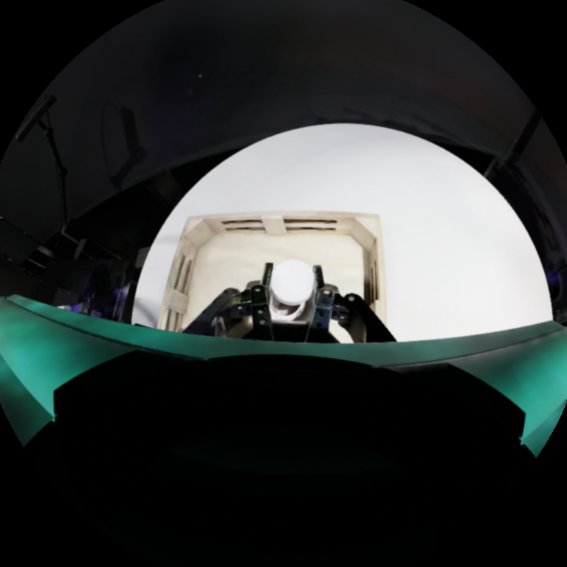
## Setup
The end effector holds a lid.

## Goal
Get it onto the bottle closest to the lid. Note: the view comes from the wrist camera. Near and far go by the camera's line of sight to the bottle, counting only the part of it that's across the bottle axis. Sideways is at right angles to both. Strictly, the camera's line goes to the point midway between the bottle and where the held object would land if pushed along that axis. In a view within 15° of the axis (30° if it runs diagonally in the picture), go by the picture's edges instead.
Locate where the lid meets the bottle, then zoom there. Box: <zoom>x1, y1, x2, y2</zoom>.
<zoom>240, 220, 350, 330</zoom>
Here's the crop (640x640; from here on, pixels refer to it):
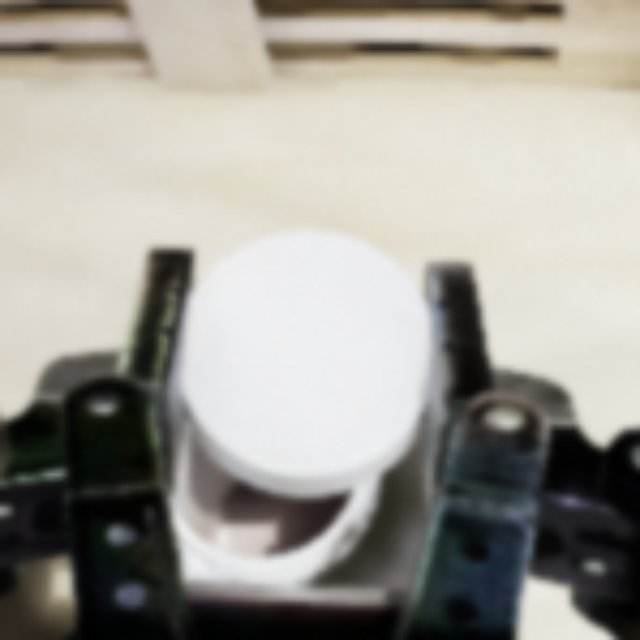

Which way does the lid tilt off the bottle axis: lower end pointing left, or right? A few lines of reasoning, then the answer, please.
Lower end at [305, 372]
10 mm back along its center line: [307, 351]
If it were straight, that would be at [297, 351]
The difference has a component of 8.4 px right
At about 6.68 px/mm, that's 8.4 / 6.68 = 1.3 mm
Its tail end leans asin(1.3 / 10) = 7° that way, so its lower end points left
Final answer: left

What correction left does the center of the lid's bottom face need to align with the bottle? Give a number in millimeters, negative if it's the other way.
12.6

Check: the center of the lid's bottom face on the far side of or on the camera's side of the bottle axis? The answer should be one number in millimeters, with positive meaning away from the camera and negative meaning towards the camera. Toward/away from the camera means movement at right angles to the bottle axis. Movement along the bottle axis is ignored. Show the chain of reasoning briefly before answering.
Lower end at [305, 372], bottle at [260, 460]
Gap along the axis ≈ 5.2 mm
Pushed straight on, it lands at [309, 382]
Its miss has a component of 47.9 px away from the camera
Scale that way ≈ 5.93 px/mm
Offset = 47.9 / 5.93 = 8.1 mm
Final answer: 8.1
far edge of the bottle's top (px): [216, 367]
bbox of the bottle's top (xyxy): [153, 356, 369, 569]
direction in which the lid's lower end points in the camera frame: [0.02, 0.32, 0.95]
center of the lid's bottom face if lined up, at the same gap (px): [255, 452]
